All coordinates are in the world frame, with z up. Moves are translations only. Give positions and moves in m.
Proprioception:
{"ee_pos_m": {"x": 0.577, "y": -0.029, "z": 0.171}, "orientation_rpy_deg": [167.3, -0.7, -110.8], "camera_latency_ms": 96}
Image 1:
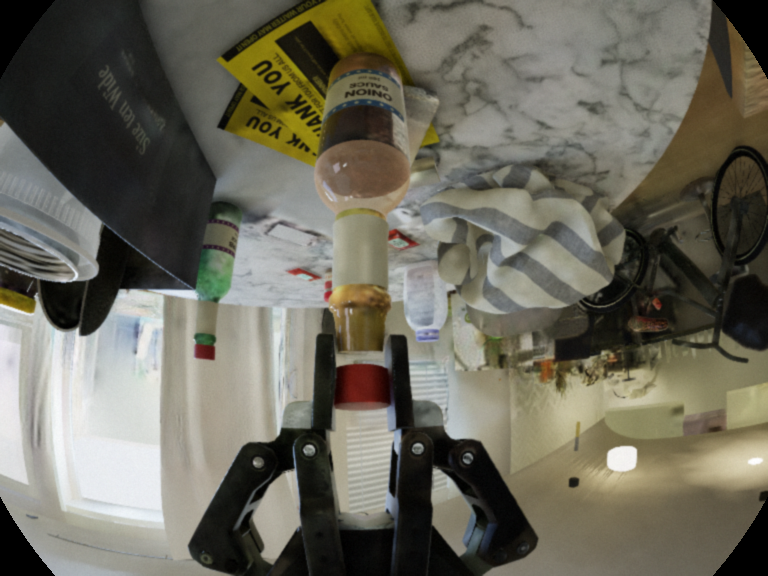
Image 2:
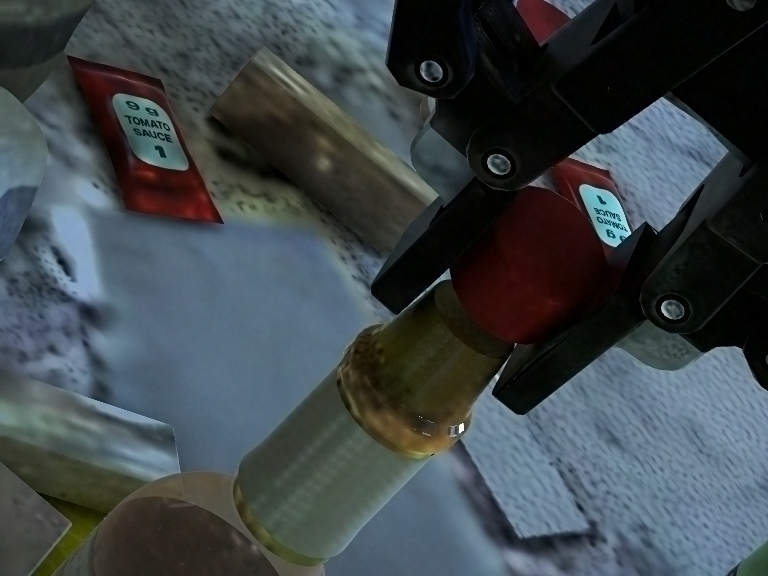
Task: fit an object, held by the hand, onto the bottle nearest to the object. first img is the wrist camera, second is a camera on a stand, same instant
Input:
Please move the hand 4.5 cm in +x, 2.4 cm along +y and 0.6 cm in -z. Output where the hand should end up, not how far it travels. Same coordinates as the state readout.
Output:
{"x": 0.622, "y": -0.005, "z": 0.165}
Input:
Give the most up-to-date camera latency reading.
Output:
96 ms
